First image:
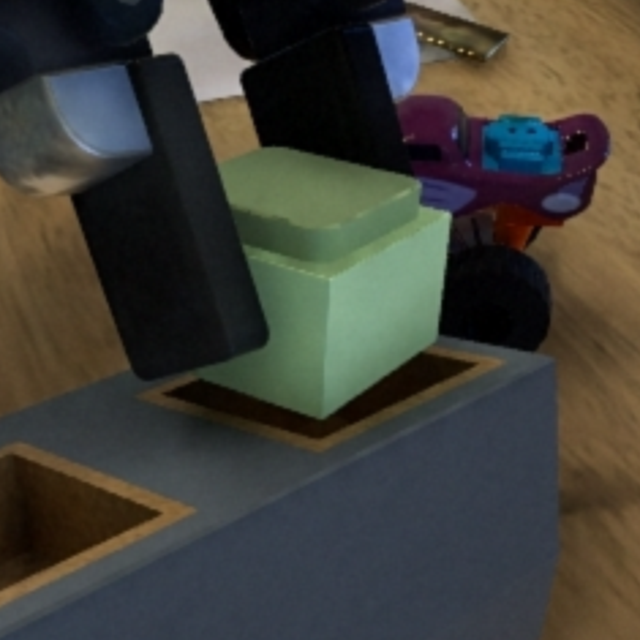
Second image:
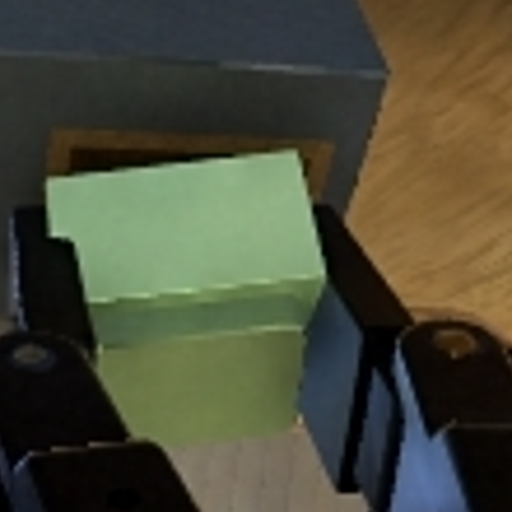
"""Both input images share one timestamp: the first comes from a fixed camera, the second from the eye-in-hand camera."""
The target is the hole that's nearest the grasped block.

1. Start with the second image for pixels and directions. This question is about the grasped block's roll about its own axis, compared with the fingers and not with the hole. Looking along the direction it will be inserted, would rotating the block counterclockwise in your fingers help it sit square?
No
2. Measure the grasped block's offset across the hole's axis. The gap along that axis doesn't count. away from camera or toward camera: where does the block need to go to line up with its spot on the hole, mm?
away from camera, 4.8 mm
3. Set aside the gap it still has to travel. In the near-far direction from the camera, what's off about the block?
It's too near the camera.
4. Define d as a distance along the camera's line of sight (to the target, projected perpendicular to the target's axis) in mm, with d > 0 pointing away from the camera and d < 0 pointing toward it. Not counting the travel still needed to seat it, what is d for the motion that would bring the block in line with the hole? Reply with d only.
4.8
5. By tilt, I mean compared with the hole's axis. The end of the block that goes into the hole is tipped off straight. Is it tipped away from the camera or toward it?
toward
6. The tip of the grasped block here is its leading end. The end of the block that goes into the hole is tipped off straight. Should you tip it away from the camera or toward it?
away
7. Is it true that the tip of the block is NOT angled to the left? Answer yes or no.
yes
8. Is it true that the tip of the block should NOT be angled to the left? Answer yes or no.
no
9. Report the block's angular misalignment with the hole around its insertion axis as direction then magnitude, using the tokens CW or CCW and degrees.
CCW 12.5
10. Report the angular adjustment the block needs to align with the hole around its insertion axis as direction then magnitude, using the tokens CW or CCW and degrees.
CW 12.5
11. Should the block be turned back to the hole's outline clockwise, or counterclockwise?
clockwise
